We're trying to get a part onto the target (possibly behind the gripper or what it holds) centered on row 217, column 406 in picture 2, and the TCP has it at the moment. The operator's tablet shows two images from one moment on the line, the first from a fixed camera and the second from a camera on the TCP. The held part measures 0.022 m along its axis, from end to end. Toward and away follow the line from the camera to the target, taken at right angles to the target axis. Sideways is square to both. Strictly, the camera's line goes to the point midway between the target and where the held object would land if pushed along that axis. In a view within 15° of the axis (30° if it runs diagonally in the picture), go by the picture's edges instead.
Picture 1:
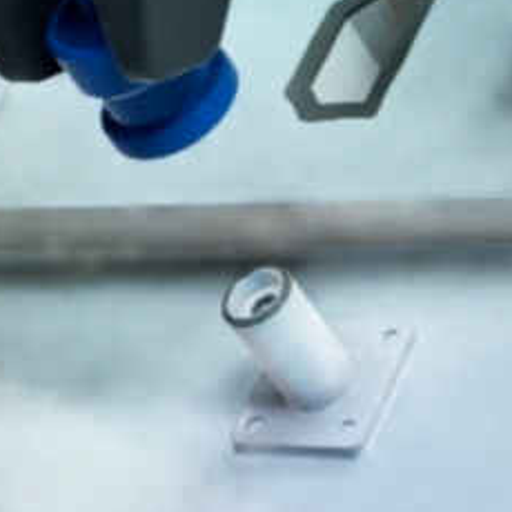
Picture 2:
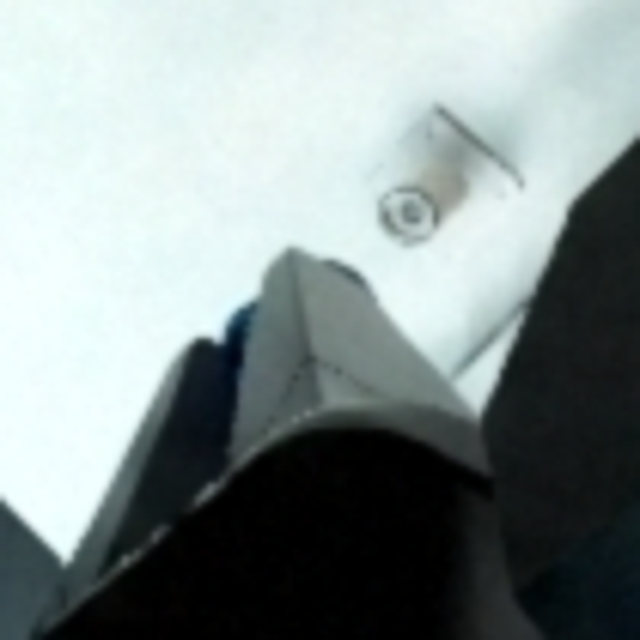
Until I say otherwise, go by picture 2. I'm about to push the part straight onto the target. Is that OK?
No. Move the part 1 mm to the right and 5 mm toward the top of the picture. Then slide it straight on.
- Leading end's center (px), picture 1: (177, 110)
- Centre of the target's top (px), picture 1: (254, 293)
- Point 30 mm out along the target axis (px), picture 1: (112, 102)
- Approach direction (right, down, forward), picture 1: [0.50, 0.67, 0.55]
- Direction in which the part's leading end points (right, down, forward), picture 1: [0.50, 0.67, 0.55]
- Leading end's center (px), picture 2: (324, 314)
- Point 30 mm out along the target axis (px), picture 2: (324, 284)
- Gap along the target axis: 26 mm
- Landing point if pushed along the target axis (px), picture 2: (395, 253)
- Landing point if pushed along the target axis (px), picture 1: (299, 277)
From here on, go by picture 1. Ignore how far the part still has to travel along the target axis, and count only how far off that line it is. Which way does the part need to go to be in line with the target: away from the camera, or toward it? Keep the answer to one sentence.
It needs to go away from the camera.
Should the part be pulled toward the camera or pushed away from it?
pushed
